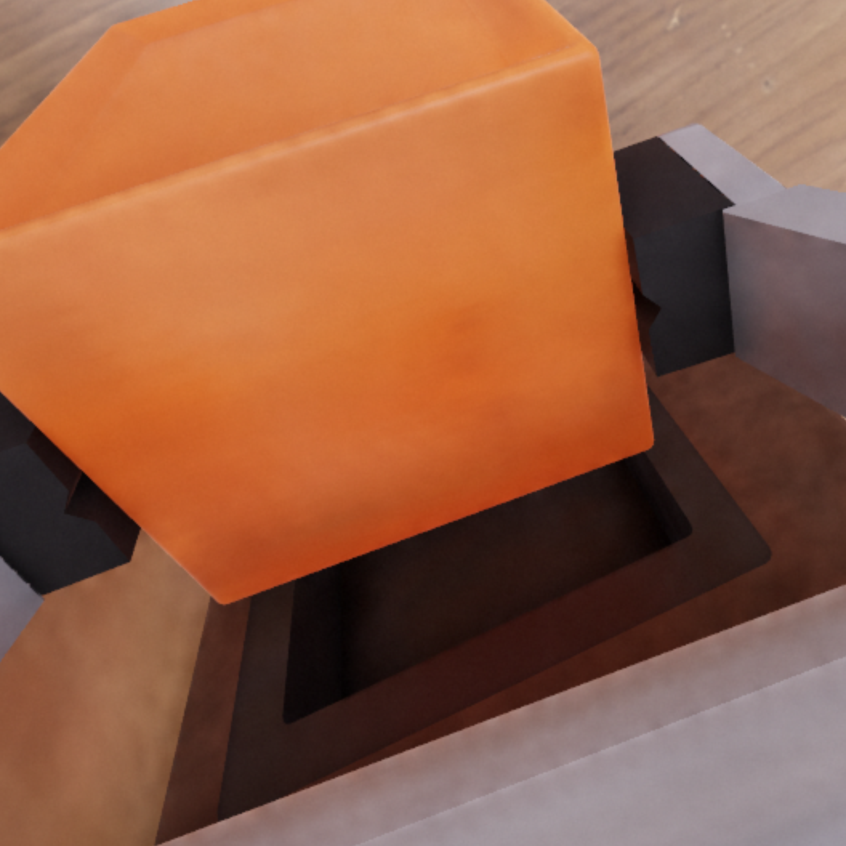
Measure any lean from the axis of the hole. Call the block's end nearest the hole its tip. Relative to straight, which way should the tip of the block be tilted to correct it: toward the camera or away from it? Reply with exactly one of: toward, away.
toward
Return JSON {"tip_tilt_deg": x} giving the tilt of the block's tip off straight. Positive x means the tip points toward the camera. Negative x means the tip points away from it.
{"tip_tilt_deg": -15.4}
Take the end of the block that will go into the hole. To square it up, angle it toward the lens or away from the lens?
Toward the lens
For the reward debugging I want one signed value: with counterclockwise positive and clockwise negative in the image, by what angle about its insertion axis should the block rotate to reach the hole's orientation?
3.3°
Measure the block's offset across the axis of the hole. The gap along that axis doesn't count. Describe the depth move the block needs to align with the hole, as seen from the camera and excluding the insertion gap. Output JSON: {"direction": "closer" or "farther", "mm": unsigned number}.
{"direction": "farther", "mm": 1.1}
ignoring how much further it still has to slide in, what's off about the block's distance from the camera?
it's too close
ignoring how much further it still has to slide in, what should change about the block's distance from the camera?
make it farther
